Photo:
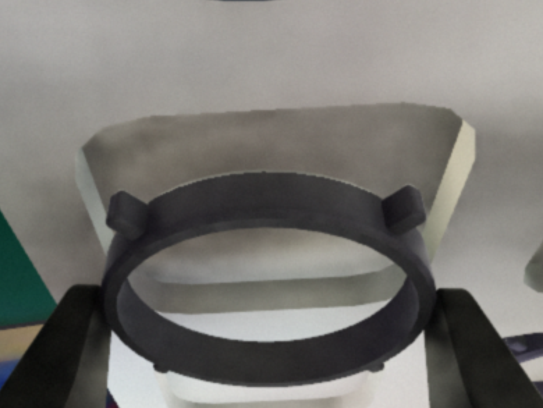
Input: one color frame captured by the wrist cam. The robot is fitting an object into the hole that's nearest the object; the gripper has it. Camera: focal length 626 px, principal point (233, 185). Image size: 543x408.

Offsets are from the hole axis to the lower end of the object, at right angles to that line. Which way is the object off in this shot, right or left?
It's off to the left.
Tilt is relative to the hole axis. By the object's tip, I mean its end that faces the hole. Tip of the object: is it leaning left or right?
Right.
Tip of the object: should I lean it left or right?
Left.
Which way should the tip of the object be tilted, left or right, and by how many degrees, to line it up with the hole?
Left, 3 degrees
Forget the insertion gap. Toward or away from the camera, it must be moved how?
Toward the camera
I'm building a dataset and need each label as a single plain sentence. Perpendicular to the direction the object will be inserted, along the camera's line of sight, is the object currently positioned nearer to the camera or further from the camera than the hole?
It is positioned further from the camera.
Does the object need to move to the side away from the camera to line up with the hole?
No
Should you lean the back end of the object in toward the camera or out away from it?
away
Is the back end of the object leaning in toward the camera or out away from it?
toward
